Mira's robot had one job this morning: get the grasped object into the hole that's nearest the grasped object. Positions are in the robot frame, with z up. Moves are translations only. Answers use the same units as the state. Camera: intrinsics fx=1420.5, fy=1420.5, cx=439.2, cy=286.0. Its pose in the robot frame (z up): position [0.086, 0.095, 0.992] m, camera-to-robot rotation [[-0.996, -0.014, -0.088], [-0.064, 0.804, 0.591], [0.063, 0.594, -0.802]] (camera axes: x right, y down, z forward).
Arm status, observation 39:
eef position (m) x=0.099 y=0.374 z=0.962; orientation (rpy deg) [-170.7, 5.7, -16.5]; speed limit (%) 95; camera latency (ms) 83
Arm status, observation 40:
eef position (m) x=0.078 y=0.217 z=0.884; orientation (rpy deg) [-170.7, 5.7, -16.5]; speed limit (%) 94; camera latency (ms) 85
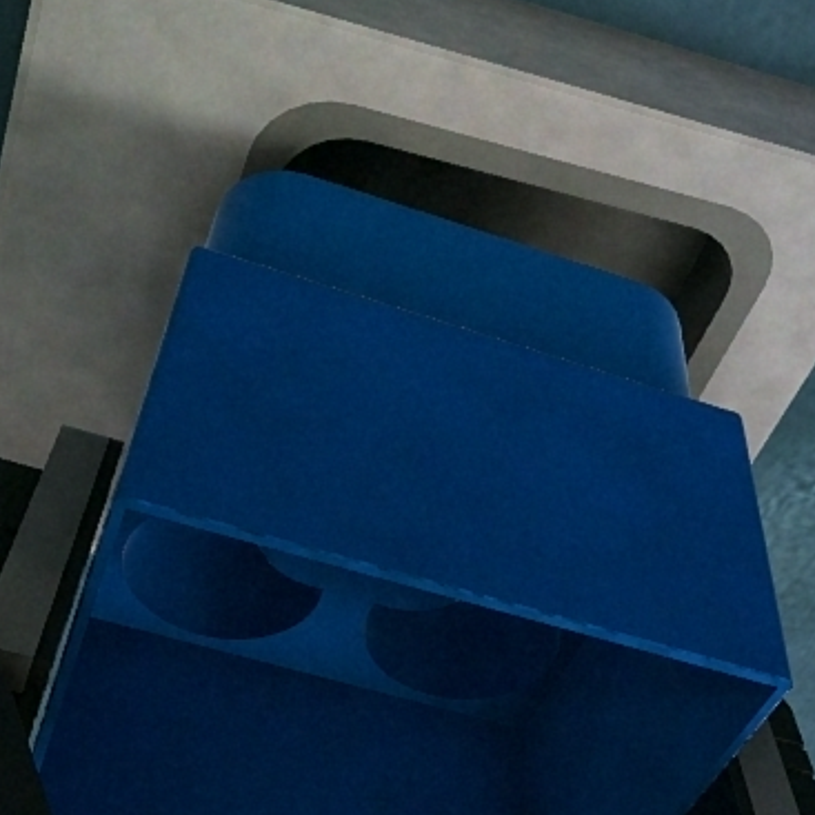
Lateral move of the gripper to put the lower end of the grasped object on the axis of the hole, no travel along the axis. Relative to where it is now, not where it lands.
x=-0.008 y=0.000 z=0.000
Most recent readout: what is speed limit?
94%
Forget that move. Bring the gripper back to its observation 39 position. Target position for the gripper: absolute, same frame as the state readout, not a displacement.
x=0.099 y=0.374 z=0.962
